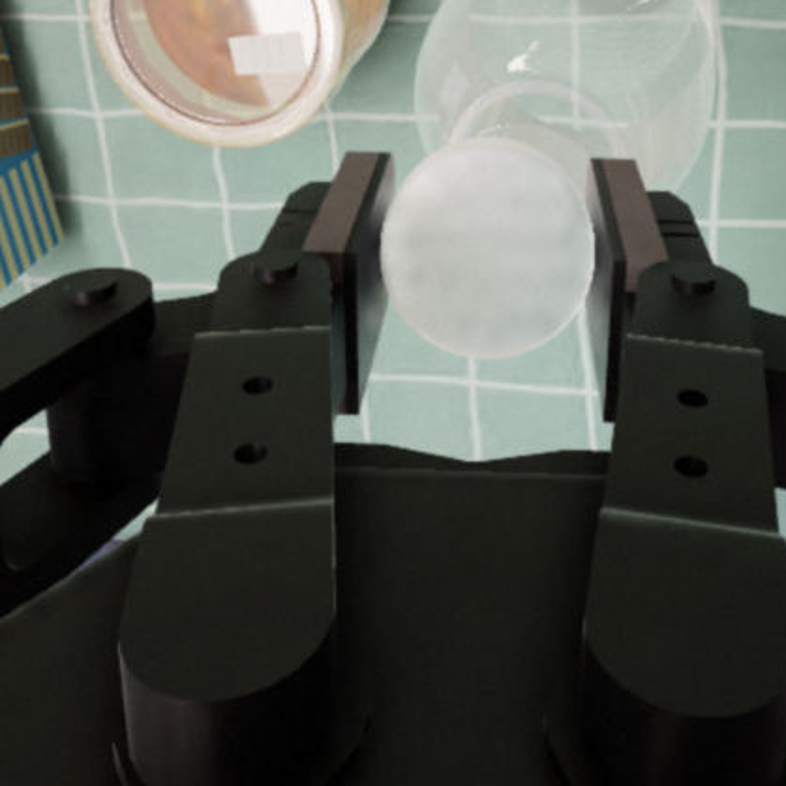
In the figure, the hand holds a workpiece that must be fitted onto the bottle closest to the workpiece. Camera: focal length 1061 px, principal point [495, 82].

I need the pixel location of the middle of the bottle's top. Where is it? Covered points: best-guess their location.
[524, 201]

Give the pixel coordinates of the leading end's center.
[488, 236]

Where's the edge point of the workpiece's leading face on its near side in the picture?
[520, 140]

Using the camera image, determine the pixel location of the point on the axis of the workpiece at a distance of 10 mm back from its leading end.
[487, 249]

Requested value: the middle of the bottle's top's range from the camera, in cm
16.7 cm

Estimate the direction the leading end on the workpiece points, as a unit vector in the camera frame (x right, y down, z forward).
[0.00, -0.03, 1.00]

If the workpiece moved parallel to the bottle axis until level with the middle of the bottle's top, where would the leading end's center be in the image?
[497, 212]

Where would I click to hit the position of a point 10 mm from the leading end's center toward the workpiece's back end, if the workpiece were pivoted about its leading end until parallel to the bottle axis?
[475, 269]

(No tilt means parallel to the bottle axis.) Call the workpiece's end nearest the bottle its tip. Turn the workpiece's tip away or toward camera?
toward

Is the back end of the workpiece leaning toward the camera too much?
Yes

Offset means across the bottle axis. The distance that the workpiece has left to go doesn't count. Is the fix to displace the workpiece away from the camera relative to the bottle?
No

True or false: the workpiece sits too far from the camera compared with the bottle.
True

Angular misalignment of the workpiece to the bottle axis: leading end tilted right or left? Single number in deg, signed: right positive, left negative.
-4

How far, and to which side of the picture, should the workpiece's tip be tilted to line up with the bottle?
4° to the right
